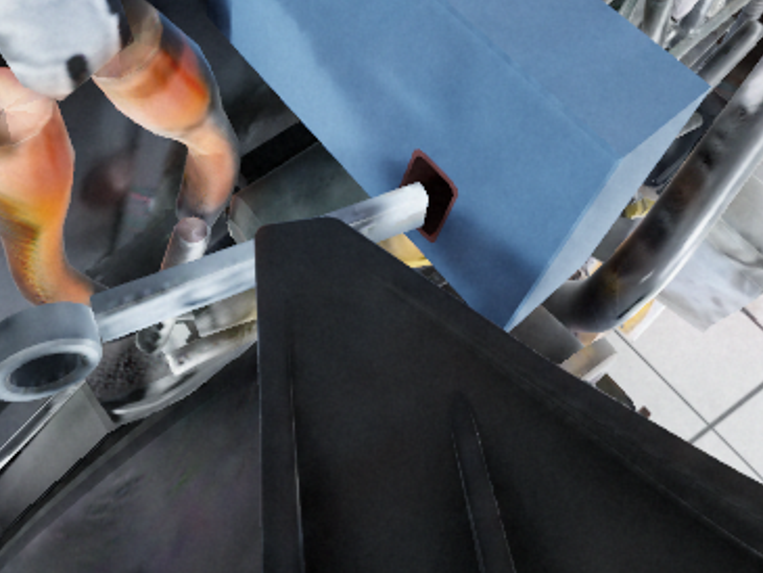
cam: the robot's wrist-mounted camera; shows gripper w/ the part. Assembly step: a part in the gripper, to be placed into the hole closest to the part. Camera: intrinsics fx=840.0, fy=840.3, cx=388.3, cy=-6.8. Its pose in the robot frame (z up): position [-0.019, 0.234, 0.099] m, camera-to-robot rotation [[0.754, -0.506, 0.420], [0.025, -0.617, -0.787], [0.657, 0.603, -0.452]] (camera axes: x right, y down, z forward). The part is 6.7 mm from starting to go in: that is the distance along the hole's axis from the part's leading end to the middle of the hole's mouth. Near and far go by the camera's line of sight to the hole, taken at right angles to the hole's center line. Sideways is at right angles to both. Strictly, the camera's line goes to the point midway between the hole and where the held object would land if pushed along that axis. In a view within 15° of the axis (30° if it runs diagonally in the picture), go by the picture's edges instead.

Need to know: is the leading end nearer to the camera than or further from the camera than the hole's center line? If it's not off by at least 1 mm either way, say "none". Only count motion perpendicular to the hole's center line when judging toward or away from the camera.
nearer
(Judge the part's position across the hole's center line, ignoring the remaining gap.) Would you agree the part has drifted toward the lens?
Yes
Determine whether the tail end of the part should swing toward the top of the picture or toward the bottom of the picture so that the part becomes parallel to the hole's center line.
down
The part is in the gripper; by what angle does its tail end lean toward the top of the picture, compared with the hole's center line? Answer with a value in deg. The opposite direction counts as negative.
13.4
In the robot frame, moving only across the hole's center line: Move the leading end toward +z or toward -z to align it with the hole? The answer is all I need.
-z
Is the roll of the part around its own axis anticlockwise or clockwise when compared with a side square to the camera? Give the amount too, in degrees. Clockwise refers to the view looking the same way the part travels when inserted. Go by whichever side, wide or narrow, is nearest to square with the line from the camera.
anticlockwise, 27.6°
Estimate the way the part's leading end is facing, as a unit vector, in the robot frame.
[0.95, -0.09, 0.30]
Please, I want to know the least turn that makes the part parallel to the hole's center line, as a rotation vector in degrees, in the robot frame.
[5, 17, -10]
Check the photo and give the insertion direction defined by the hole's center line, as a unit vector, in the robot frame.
[0.96, -0.28, 0.00]
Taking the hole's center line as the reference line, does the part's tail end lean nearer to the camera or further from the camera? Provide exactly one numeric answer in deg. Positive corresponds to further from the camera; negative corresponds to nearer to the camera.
15.6
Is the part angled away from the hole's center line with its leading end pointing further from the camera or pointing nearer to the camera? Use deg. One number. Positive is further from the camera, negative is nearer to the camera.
-15.6
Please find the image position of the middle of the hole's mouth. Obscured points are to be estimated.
(424, 196)
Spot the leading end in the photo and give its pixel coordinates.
(420, 204)
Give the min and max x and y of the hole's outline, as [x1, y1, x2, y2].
[396, 151, 455, 240]
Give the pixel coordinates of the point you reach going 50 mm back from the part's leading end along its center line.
(101, 318)
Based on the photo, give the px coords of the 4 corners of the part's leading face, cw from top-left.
(418, 179), (428, 197), (422, 227), (413, 210)
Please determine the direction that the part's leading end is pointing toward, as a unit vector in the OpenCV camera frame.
[0.91, -0.24, 0.33]
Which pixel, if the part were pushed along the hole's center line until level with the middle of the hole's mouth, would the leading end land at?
(448, 185)
